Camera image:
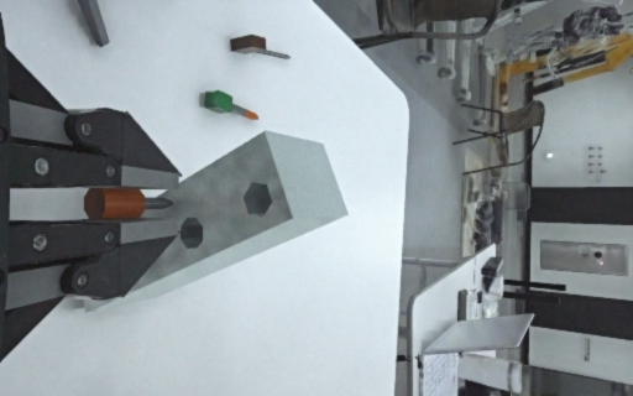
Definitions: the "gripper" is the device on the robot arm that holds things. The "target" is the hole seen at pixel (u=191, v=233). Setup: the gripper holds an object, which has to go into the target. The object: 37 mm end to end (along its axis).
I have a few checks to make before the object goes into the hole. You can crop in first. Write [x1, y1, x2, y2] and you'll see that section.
[70, 120, 260, 310]
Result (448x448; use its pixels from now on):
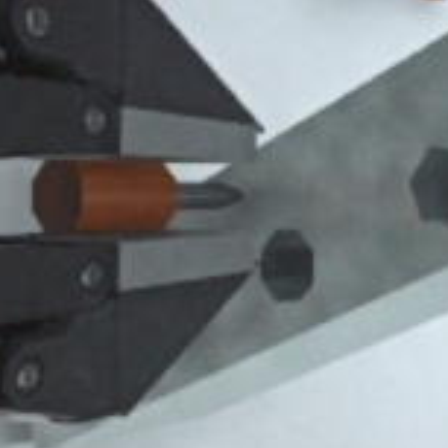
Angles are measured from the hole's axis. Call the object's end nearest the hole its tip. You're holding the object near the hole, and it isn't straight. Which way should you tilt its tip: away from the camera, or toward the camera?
toward
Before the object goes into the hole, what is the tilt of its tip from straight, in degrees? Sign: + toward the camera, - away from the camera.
-3°
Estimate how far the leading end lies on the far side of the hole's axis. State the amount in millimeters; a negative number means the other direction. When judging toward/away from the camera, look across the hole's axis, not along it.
+11.0
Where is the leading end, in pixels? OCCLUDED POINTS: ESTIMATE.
[239, 195]
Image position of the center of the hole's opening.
[286, 266]
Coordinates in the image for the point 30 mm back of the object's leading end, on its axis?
[96, 196]
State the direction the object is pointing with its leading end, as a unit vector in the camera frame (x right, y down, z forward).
[0.46, 0.01, 0.89]
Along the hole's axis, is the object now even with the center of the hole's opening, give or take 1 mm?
Yes
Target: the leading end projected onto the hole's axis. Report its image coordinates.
[284, 266]
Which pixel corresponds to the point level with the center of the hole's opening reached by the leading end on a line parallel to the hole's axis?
[242, 195]
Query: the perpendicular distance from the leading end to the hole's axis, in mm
17.2 mm
